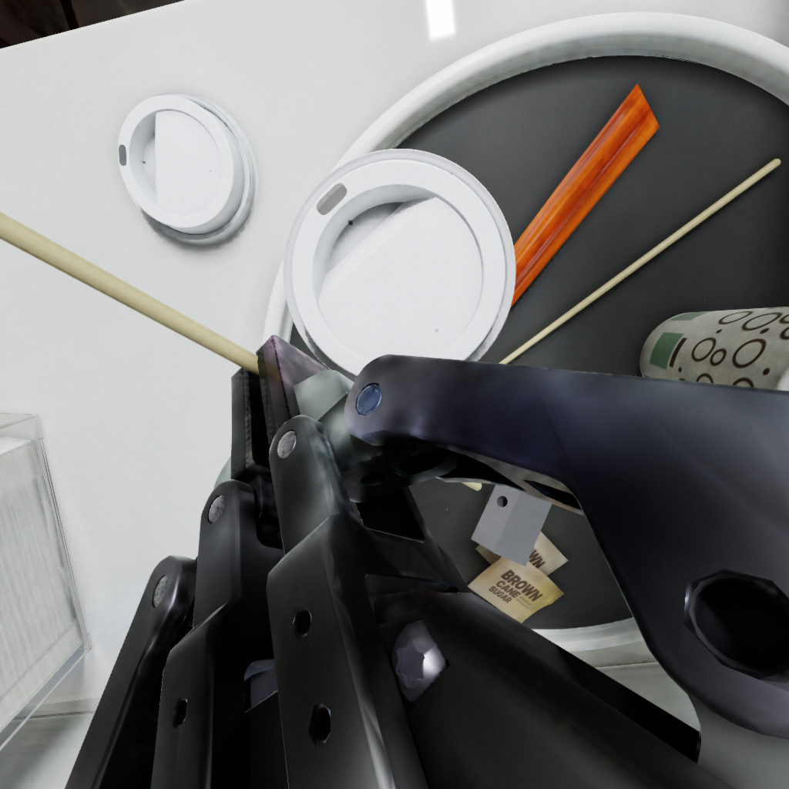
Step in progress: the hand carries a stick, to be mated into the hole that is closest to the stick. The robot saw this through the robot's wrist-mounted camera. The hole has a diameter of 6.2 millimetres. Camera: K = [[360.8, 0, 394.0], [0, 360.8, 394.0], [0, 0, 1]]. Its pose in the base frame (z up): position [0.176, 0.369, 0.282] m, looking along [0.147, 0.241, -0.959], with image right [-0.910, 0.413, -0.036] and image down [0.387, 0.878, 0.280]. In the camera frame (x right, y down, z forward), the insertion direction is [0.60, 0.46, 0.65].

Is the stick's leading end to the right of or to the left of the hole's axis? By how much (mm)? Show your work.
Leading end at (478, 486), hole at (502, 501)
Gap along the axis ≈ 21.1 mm
Pushed straight in, it lands at (494, 497)
Its miss has a component of 6.8 px to the left
Scale that way ≈ 1.71 px/mm
Offset = 6.8 / 1.71 = 4.0 mm
Answer: 4.0 mm left

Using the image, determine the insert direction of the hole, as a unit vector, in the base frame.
[-0.27, 0.81, -0.52]

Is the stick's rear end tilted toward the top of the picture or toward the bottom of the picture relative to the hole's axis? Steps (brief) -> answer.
Leading end at (478, 486)
50 mm back along its center line: (428, 459)
If it were straight, that would be at (427, 452)
The difference has a component of 6.8 px toward the bottom of the picture
At about 2.1 px/mm, that's 6.8 / 2.1 = 3.2 mm
Its rear end leans asin(3.2 / 50) = 4° that way, so its leading end points toward the top of the picture
Answer: down

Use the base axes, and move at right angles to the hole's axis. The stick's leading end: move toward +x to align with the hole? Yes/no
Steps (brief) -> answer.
Move to the right ≈ 4.0 mm, along [-0.94, -0.09, 0.34]
Move toward the bottom of the picture ≈ 3.2 mm, along [0.23, 0.58, 0.78]
x: 4.0 × -0.94 + 3.2 × 0.23 = -3.0 mm
Answer: no

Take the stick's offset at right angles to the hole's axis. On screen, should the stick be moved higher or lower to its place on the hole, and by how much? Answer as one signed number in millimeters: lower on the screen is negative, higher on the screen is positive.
-3.2 mm

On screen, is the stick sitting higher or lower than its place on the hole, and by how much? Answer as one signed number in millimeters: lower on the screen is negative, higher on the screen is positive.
+3.2 mm

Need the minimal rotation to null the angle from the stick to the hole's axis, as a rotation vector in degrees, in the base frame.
[4, 1, -1]

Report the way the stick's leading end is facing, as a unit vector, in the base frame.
[-0.28, 0.77, -0.57]
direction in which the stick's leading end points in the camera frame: [0.59, 0.41, 0.69]
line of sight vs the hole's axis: 27 deg
